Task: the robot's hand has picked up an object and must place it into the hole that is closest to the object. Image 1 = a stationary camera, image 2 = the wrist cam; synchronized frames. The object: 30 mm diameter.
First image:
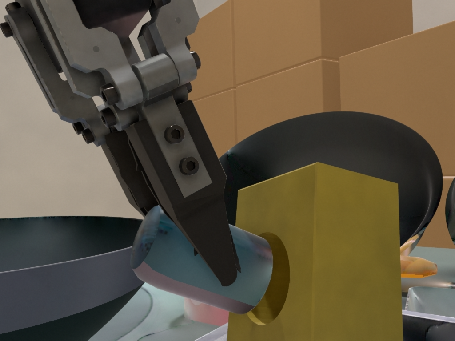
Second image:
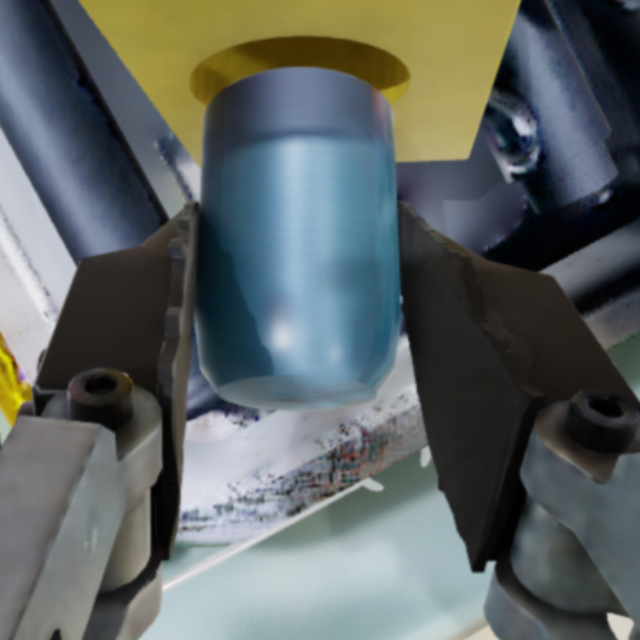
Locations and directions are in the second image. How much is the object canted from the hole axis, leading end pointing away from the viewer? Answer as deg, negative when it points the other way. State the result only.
11
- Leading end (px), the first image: (249, 275)
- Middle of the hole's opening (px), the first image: (262, 277)
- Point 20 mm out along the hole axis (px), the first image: (217, 272)
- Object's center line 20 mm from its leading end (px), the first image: (205, 258)
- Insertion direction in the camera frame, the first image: [0.88, 0.20, 0.44]
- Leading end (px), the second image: (297, 121)
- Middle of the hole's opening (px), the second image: (298, 86)
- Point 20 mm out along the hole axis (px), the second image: (298, 208)
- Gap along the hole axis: 5.8 mm
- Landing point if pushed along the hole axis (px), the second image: (297, 86)
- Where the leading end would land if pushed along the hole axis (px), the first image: (262, 276)
